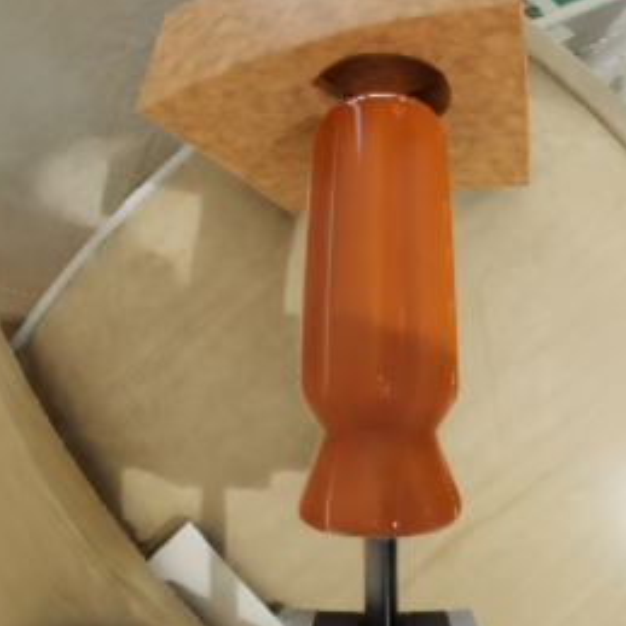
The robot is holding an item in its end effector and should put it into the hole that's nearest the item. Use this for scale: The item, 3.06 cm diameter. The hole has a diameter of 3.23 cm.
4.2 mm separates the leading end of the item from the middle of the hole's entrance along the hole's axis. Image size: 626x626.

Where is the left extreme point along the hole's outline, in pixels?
[308, 101]

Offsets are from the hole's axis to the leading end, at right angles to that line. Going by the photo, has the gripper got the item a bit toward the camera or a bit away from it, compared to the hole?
A bit away from the camera, 6.3 mm.

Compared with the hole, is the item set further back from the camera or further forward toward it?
Further back

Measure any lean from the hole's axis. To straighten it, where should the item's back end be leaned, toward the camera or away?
It should be leaned away from the camera.

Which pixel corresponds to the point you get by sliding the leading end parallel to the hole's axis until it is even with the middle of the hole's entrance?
[380, 113]

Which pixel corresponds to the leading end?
[380, 127]

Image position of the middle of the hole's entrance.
[380, 98]

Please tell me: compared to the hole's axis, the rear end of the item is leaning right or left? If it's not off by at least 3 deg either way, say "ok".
ok

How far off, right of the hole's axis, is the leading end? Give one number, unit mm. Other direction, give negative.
0.0

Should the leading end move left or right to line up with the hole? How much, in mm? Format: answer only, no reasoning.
0.0 mm

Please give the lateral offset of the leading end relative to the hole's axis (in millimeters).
6.3
